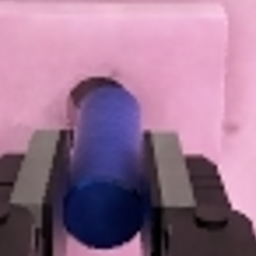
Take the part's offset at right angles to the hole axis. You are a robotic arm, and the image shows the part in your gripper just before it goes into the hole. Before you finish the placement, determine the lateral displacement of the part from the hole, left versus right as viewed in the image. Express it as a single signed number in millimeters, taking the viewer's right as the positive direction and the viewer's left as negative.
+2.8 mm
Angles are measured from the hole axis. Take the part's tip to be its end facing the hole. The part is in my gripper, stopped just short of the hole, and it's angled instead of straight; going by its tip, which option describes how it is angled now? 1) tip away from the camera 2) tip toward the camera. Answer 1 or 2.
2
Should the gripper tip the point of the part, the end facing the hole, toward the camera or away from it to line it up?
Away from it
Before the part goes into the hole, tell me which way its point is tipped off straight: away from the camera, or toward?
Toward
